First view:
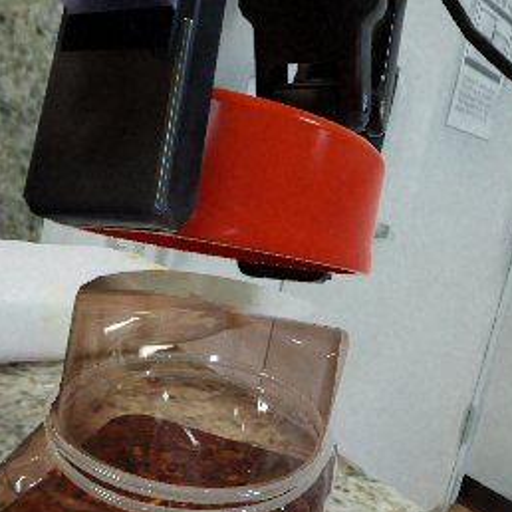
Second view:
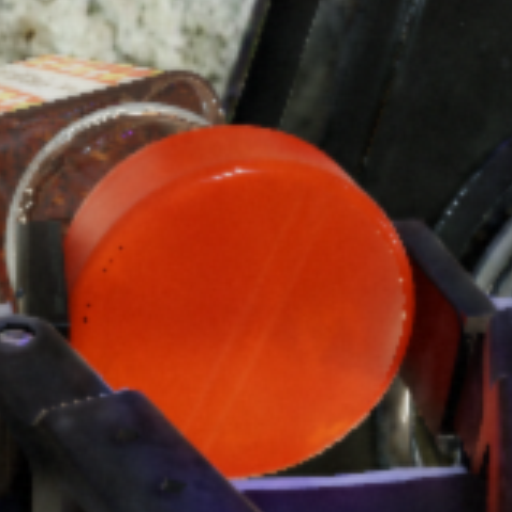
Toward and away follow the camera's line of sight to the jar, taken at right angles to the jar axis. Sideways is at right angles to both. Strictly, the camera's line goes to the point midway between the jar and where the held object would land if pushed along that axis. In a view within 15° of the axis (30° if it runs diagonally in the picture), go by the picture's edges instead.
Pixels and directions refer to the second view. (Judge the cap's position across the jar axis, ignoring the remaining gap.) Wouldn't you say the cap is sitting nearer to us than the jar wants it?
No
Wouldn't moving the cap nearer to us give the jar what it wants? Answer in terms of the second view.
Yes
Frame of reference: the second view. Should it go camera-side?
Yes.
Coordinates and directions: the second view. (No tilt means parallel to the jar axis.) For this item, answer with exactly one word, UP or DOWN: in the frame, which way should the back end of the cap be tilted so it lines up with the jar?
UP
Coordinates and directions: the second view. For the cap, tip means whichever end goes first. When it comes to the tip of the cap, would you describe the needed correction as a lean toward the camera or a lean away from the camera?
Toward
